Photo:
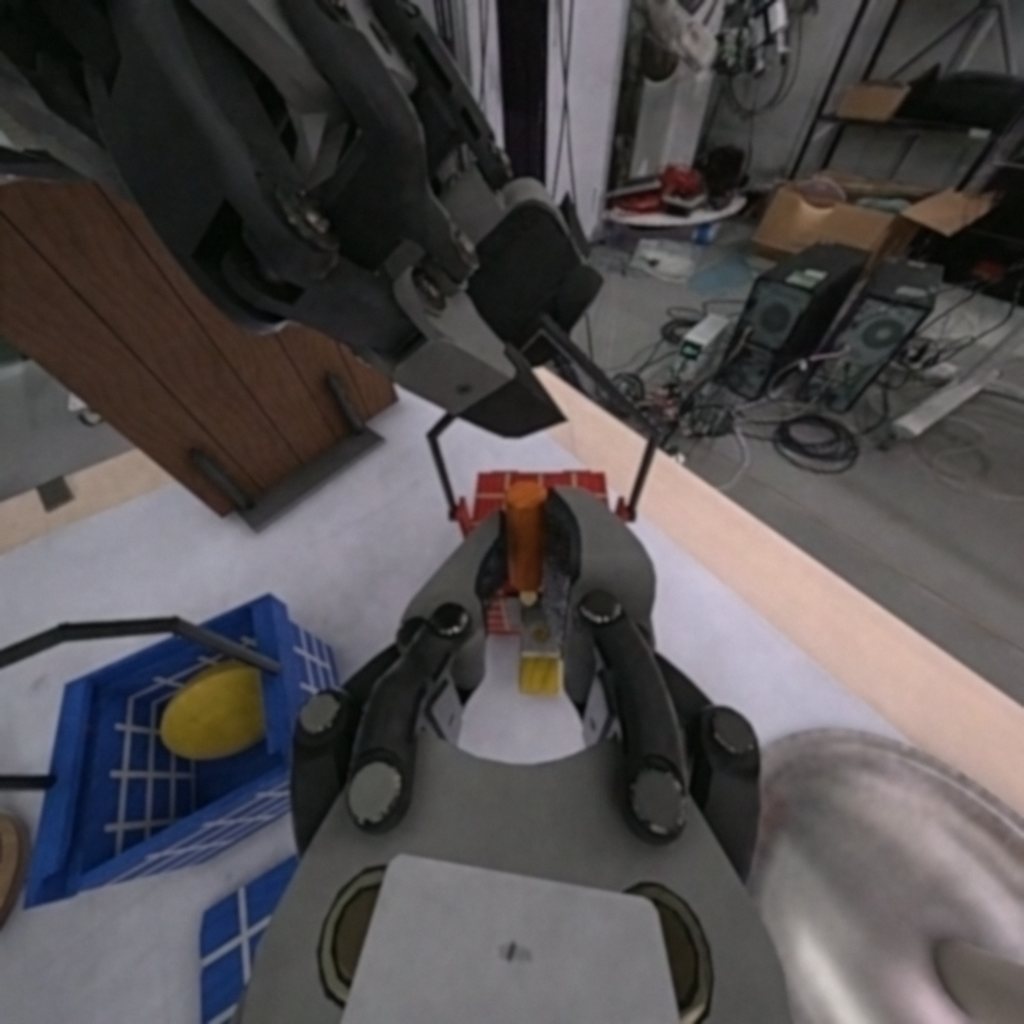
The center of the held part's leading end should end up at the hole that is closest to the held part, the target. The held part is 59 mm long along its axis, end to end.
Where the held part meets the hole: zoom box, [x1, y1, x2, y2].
[470, 530, 600, 660]
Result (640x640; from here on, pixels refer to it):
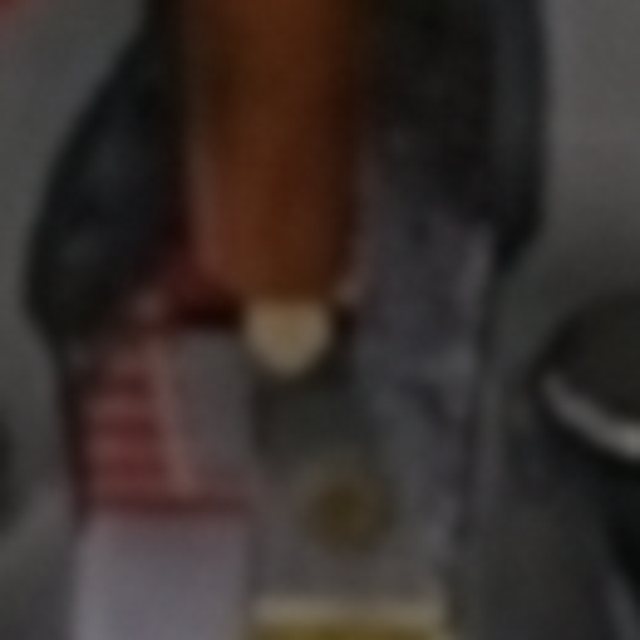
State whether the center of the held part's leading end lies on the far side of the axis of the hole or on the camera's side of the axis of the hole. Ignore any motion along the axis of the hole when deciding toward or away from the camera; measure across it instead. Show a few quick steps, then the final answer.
Leading end at (287, 353), hole at (344, 503)
Gap along the axis ≈ 19.6 mm
Pushed straight in, it lands at (292, 436)
Its miss has a component of 67.1 px away from the camera
Scale that way ≈ 10.7 px/mm
Offset = 67.1 / 10.7 = 6.3 mm
So: far side
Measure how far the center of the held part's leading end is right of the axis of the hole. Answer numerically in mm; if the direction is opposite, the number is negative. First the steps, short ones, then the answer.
Leading end at (287, 353), hole at (344, 503)
Gap along the axis ≈ 19.6 mm
Pushed straight in, it lands at (292, 436)
Its miss has a component of 50.4 px left
Scale that way ≈ 10.85 px/mm
Offset = 50.4 / 10.85 = 4.6 mm
So: -4.6
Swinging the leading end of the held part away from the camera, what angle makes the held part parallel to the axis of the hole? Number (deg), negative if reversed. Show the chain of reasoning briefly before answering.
Leading end at (287, 353)
30 mm back along its center line: (281, 119)
If it were straight, that would be at (278, 188)
The difference has a component of 72.8 px away from the camera
At about 12.2 px/mm, that's 72.8 / 12.2 = 6.0 mm
Its tail end leans asin(6.0 / 30) = 12° that way, so its leading end points towards the camera
So: 12
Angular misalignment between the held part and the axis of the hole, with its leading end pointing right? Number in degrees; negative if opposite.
-1
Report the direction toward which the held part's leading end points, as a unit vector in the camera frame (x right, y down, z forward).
[0.05, 0.74, 0.67]
